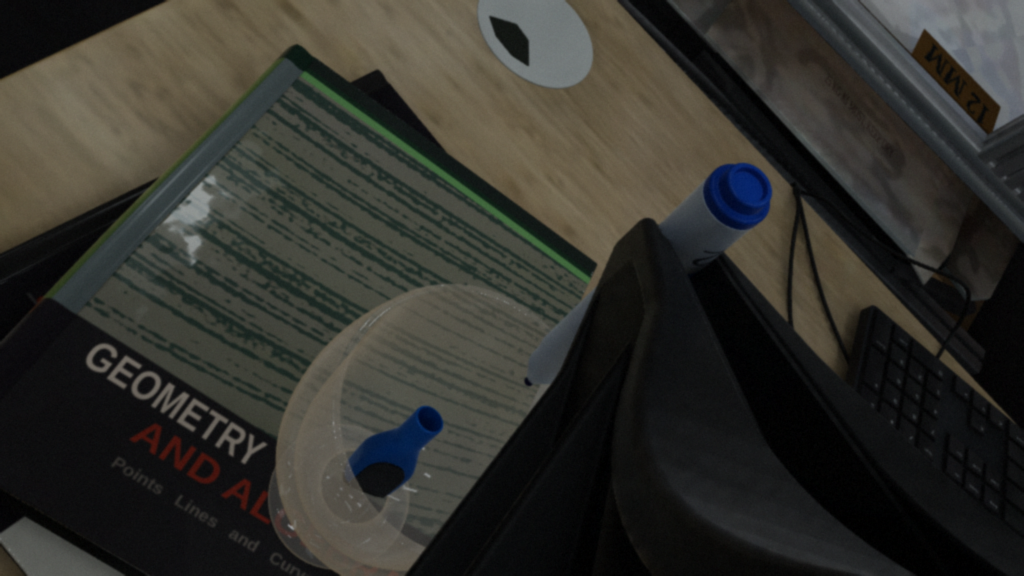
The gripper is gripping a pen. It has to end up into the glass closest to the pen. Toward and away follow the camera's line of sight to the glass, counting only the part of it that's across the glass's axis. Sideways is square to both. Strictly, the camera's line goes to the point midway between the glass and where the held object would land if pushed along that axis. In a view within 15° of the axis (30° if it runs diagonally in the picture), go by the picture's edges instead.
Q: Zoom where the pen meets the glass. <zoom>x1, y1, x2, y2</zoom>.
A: <zoom>190, 166, 600, 576</zoom>
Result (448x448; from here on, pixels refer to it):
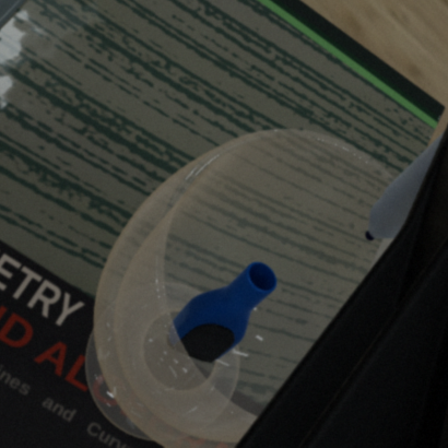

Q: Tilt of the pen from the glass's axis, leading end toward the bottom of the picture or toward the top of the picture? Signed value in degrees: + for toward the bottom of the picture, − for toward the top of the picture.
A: 5

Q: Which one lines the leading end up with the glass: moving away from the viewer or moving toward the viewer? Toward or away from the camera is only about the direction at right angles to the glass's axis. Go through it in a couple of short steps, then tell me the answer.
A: Leading end at (369, 236), glass at (309, 273)
Gap along the axis ≈ 30.4 mm
Pushed straight in, it lands at (313, 269)
Its miss has a component of 4.9 px away from the viewer
Scale that way ≈ 3.51 px/mm
Offset = 4.9 / 3.51 = 1.4 mm
Final answer: toward

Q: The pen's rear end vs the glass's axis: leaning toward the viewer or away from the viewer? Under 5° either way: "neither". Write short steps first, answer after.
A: Leading end at (369, 236)
20 mm back along its center line: (401, 207)
If it were straight, that would be at (414, 209)
The difference has a component of 9.5 px toward the viewer
At about 3.94 px/mm, that's 9.5 / 3.94 = 2.4 mm
Its rear end leans asin(2.4 / 20) = 7° that way, so its leading end points away from the viewer
Final answer: toward

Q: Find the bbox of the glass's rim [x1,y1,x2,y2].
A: [164, 137, 434, 428]

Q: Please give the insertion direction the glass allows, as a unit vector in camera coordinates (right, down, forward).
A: [-0.45, 0.37, 0.81]

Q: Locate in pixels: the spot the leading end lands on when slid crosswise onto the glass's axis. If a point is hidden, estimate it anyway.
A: (365, 240)
